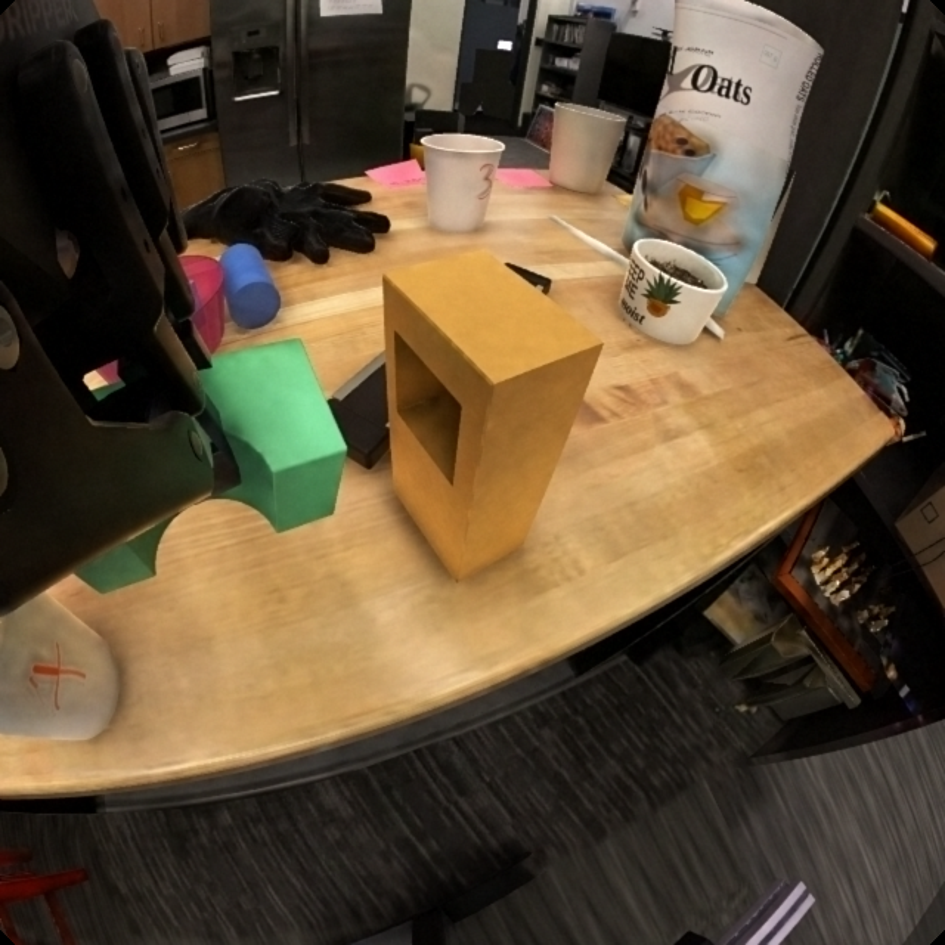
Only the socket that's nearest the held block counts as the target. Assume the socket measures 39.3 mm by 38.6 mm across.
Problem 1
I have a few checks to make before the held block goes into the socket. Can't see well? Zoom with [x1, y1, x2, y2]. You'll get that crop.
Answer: [120, 120, 580, 580]
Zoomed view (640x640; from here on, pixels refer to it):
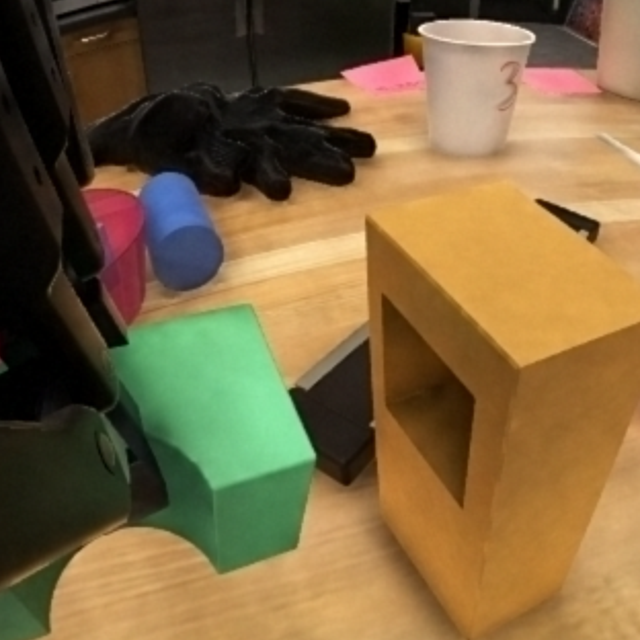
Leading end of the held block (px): (274, 430)
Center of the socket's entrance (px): (422, 402)
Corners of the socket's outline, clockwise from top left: (381, 290), (475, 397), (462, 510), (385, 406)
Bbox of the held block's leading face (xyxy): [243, 300, 318, 549]
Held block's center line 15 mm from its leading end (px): (202, 449)
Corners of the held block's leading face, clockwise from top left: (251, 300), (318, 457), (299, 549), (243, 411)
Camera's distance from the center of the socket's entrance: 14.6 cm
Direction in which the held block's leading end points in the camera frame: [0.81, -0.28, 0.52]

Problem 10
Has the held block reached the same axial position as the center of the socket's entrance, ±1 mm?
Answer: No
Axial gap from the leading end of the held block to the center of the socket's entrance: 35.2 mm
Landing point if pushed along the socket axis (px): (425, 368)

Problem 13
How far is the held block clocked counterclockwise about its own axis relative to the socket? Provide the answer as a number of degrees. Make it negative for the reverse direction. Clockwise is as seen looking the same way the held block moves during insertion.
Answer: -12

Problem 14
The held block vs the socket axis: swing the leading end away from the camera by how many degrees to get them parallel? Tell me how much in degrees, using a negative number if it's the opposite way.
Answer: -7

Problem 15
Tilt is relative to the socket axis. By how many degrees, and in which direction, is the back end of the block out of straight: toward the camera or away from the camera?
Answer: 7°, toward the camera

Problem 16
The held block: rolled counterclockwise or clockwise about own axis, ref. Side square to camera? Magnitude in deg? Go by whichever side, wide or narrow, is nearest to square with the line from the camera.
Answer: 32° counterclockwise

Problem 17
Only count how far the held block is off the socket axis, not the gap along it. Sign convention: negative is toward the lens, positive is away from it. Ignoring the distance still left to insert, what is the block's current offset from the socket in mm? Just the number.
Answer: -9.3

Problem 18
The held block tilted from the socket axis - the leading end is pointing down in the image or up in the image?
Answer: Down

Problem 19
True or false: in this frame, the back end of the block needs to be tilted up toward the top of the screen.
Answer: False
